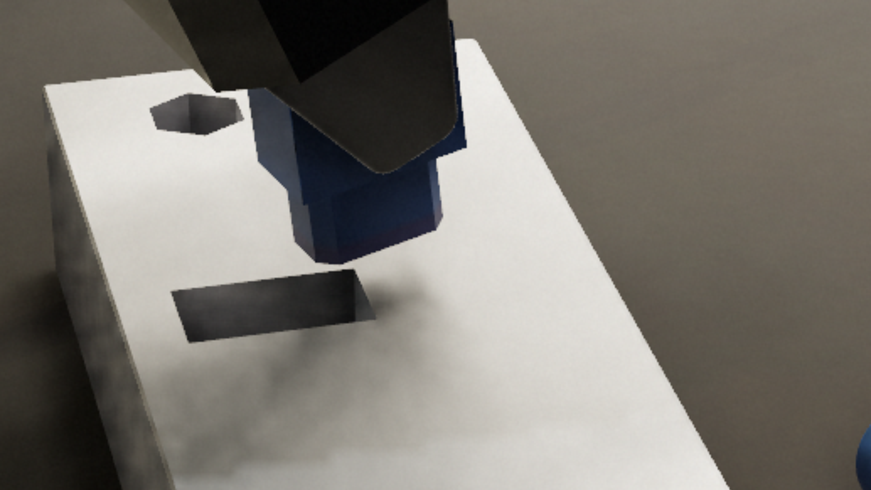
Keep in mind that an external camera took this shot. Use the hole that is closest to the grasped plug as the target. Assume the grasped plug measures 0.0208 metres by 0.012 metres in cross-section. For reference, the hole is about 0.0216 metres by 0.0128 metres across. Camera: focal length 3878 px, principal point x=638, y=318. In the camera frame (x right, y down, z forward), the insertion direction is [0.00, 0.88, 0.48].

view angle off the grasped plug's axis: 59 degrees

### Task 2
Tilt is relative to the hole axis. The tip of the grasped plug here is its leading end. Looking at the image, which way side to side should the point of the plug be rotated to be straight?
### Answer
Left

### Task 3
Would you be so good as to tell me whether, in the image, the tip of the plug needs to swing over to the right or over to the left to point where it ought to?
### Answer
It needs to swing 5° over to the left.
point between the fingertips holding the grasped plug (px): x=372, y=120

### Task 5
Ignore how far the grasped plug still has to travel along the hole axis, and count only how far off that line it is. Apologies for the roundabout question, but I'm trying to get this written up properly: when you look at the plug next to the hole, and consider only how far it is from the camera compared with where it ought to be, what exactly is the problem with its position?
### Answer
It's too far from the camera

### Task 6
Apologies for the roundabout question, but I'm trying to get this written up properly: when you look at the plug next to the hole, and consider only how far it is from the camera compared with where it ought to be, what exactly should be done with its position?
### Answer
Move it closer to the camera
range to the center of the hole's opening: 44.5 cm
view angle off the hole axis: 61 degrees

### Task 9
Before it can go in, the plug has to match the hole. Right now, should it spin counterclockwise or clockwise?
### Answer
clockwise
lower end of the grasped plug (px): x=372, y=232
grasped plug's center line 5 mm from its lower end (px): x=367, y=195
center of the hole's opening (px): x=272, y=305
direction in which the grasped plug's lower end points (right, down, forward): [0.07, 0.83, 0.55]

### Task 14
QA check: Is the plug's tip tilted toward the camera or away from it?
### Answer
The tip is tilted 4° away from the camera.
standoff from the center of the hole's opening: 6.2 mm

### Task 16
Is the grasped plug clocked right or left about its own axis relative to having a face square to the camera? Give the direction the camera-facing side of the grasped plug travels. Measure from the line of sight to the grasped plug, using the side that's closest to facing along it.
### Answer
right
